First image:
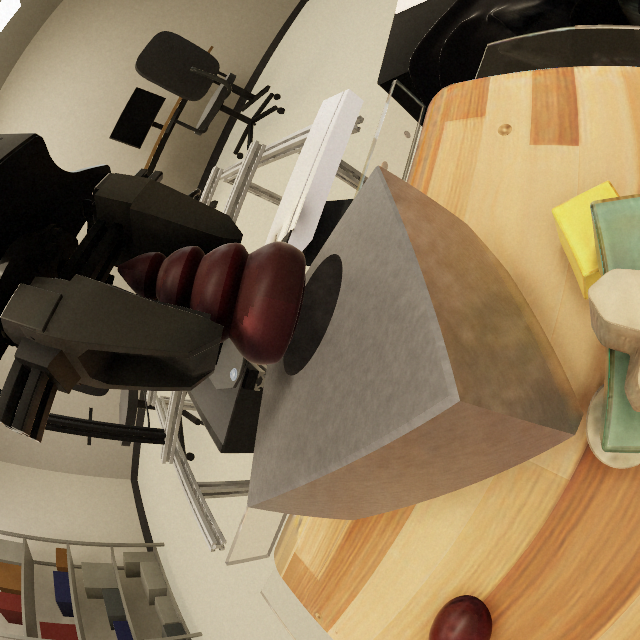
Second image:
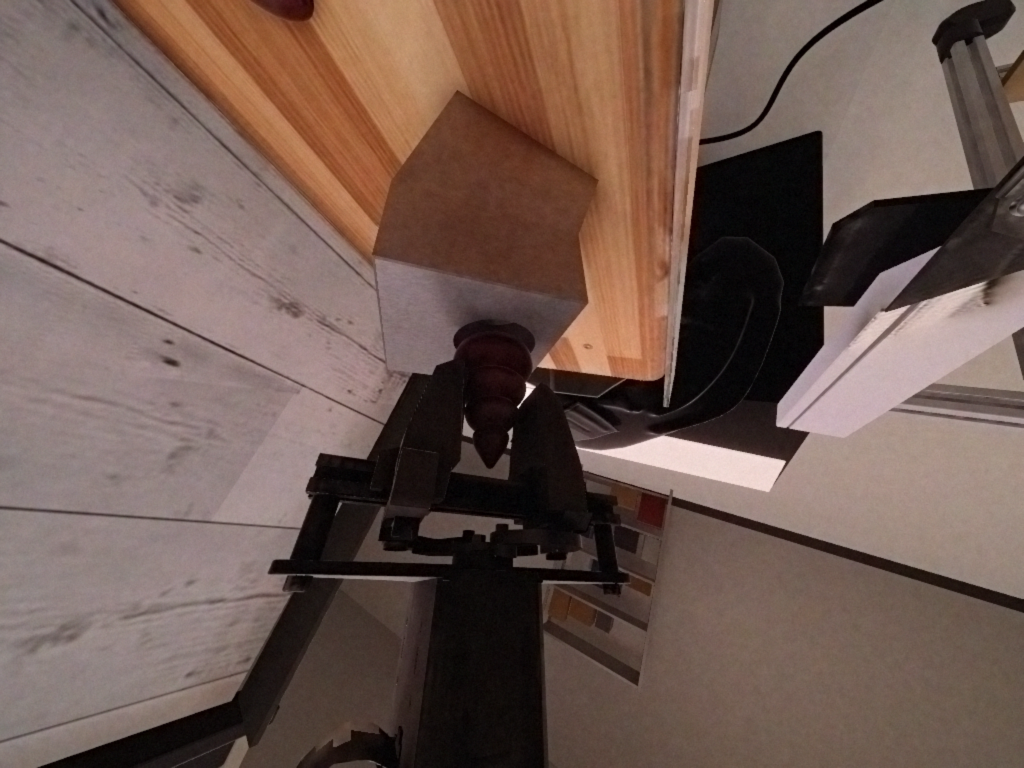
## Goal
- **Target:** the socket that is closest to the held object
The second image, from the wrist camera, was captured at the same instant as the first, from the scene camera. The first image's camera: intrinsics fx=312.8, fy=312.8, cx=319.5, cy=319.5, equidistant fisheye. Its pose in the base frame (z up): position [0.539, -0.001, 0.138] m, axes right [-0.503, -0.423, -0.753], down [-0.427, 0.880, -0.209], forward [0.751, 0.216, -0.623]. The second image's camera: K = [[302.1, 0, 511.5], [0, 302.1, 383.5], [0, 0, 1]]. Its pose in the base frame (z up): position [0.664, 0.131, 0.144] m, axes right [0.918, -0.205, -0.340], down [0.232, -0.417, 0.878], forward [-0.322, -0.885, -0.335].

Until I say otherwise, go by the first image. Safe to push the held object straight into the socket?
No. Swing the held object's tail end 8° toward the top of the picture and 4° to the near side, pivoting on its leading end. Then guide it straight in.
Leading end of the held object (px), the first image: (294, 308)
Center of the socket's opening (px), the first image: (309, 313)
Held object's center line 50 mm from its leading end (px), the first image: (125, 269)
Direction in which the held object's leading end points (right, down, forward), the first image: [0.95, 0.22, 0.24]
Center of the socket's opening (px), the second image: (494, 344)
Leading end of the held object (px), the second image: (493, 353)
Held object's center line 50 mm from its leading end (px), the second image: (490, 461)
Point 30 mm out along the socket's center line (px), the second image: (493, 406)
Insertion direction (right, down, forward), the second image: [-0.01, -0.90, 0.43]
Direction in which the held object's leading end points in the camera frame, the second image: [-0.01, -0.82, 0.57]
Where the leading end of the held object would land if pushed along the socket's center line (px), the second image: (493, 344)
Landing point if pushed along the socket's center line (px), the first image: (309, 314)
